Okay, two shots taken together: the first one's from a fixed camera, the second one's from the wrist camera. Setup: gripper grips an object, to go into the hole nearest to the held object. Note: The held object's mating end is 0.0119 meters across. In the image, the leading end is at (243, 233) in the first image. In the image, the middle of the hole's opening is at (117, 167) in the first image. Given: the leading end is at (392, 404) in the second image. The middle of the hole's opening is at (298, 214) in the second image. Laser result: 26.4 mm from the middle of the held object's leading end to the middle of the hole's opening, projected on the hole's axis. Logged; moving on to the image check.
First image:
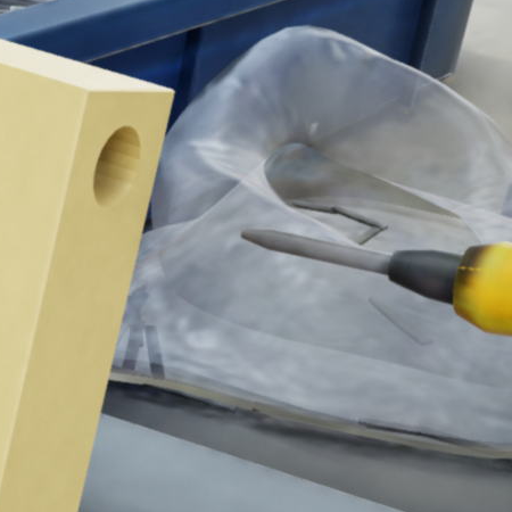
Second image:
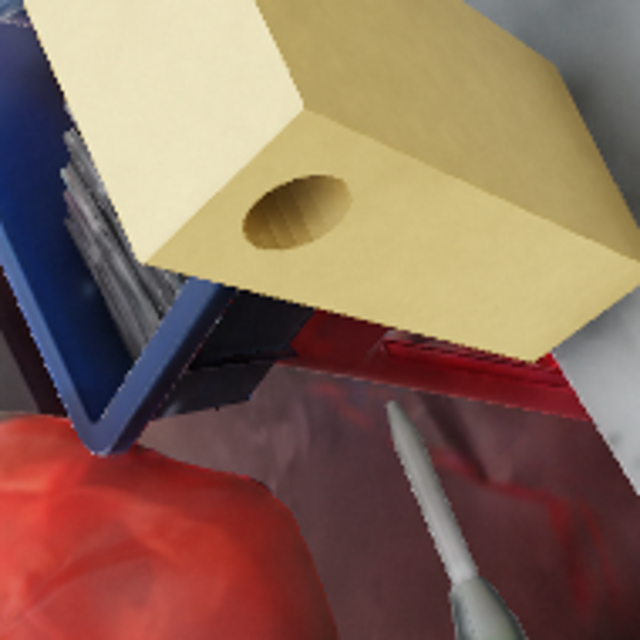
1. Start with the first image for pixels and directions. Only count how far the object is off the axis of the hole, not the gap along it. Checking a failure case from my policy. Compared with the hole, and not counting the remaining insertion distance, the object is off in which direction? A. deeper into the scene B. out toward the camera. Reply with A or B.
B
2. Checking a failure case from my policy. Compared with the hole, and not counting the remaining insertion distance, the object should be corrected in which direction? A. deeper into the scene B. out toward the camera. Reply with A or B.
A
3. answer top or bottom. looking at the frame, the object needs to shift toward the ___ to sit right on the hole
top
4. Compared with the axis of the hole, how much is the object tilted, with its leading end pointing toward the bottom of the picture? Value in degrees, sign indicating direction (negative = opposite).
6
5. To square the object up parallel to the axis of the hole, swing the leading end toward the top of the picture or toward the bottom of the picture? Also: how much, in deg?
Up, 6 degrees
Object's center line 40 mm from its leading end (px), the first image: (478, 283)
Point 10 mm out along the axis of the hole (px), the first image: (167, 183)
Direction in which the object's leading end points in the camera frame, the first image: [-0.85, -0.18, 0.50]
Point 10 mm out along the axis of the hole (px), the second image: (329, 281)
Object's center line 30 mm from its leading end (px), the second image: (479, 613)
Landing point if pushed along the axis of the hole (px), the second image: (309, 227)
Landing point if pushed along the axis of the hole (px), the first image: (108, 188)
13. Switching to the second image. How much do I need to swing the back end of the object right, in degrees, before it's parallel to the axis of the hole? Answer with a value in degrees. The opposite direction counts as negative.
2
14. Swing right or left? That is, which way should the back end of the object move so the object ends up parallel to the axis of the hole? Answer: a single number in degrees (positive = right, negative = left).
2
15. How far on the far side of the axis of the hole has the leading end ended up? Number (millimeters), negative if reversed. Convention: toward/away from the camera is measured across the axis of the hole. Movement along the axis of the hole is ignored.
4.0
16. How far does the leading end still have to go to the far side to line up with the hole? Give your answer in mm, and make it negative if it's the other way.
-4.0
